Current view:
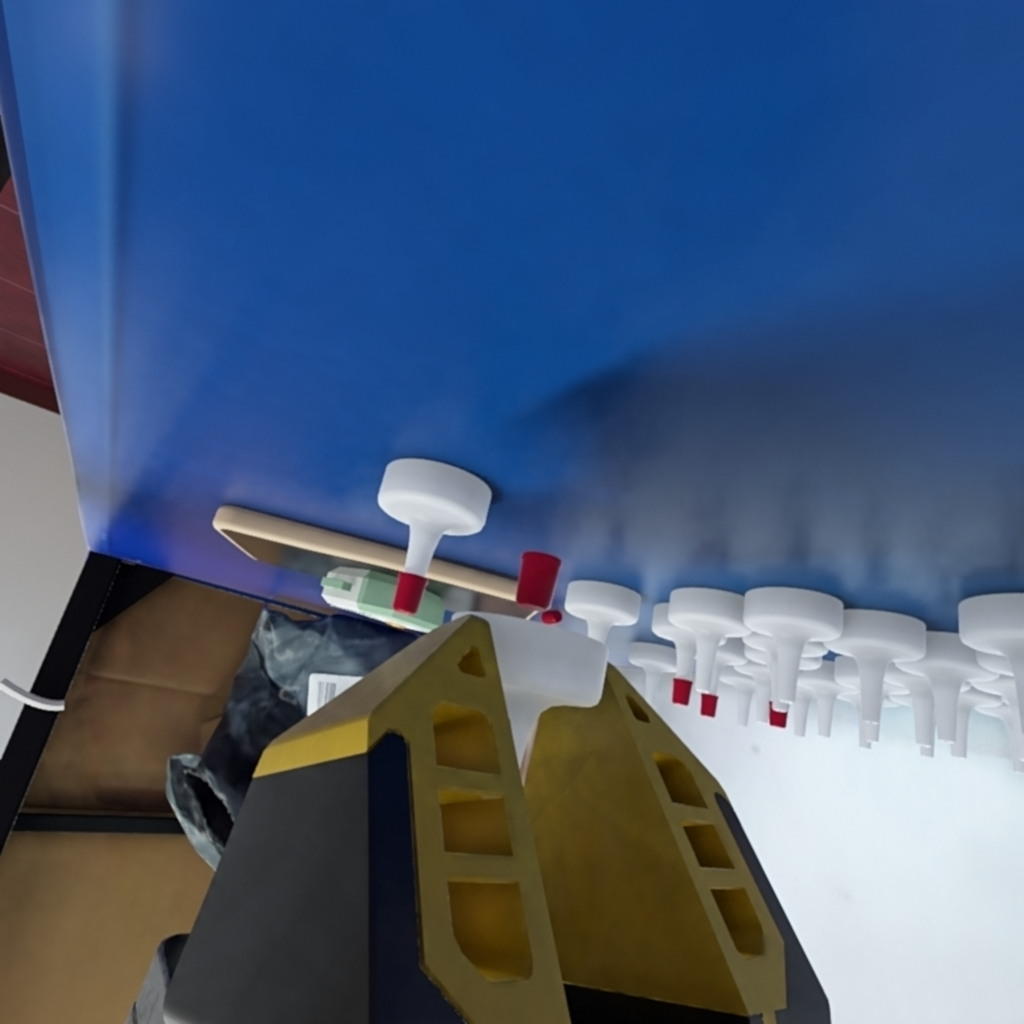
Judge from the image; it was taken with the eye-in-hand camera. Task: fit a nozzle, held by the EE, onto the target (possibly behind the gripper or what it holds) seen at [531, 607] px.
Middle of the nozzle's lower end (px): [530, 632]
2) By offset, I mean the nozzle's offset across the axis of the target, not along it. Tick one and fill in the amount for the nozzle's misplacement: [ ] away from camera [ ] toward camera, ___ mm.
Away from camera, 3.6 mm
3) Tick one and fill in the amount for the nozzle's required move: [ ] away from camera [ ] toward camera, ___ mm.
Toward camera, 3.6 mm
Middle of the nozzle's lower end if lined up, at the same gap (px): [527, 629]
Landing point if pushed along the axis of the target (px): [534, 611]
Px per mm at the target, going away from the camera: 0.9
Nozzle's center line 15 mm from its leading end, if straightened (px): [514, 708]
